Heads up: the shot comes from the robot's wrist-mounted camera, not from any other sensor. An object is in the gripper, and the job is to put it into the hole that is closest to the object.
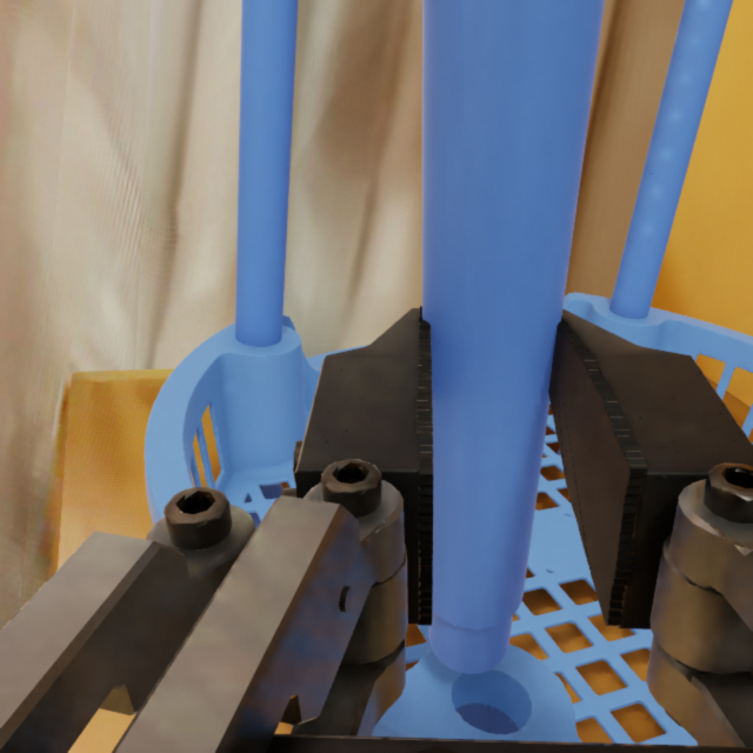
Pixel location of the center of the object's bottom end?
(468,639)
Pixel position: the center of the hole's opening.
(491,699)
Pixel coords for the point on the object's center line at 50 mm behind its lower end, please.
(479,486)
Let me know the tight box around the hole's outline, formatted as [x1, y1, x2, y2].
[451, 668, 531, 733]
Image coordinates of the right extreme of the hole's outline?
(531,711)
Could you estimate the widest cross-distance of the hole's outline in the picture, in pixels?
83 px
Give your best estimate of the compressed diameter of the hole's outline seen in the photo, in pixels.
61 px
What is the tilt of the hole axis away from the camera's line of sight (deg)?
43°
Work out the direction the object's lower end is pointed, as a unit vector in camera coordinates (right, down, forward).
[0.04, 0.78, 0.63]
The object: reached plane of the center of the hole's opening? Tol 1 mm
No
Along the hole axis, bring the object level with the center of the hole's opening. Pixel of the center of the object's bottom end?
(458,692)
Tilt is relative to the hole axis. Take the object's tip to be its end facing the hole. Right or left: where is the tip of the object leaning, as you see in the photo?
right
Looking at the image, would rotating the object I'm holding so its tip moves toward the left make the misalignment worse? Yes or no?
No
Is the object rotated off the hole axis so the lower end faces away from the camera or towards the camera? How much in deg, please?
Away, 14°
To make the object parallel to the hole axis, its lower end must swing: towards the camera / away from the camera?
Towards
